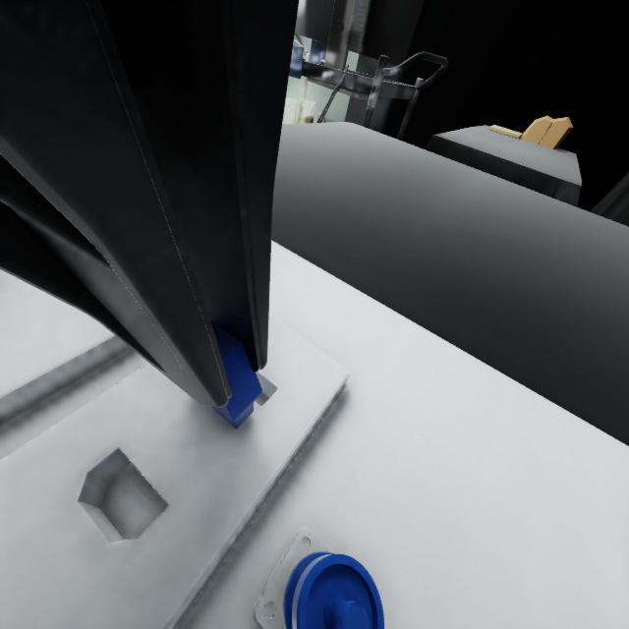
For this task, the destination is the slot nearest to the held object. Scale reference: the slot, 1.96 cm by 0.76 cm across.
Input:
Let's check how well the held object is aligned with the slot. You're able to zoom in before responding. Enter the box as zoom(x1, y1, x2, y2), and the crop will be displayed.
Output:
zoom(110, 310, 330, 530)
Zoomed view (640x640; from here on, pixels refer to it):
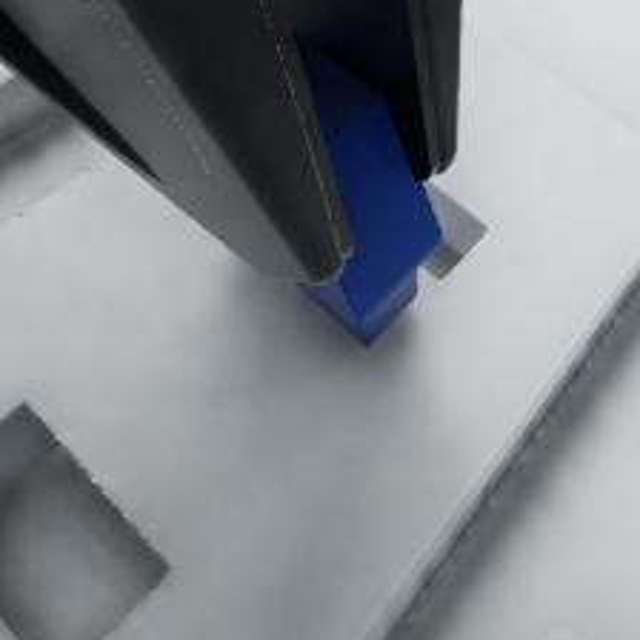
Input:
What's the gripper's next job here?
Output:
Shift the held object 0.0072 m to the right and 0.0065 m away from the viewer. Then slide it straight in.
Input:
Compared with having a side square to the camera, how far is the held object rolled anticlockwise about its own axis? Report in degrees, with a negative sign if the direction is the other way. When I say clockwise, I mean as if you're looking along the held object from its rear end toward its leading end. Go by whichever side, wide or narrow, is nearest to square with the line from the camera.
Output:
32
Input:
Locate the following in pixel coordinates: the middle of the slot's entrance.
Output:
[396, 198]
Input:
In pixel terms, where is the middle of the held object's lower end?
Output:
[325, 261]
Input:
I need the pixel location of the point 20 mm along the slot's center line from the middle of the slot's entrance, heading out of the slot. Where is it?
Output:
[395, 82]
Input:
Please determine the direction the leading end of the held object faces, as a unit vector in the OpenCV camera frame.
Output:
[-0.17, 0.69, 0.71]
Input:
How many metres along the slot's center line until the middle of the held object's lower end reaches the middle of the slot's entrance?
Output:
0.0016 m
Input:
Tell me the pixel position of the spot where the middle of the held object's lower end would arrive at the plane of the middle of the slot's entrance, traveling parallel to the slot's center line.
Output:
[326, 268]
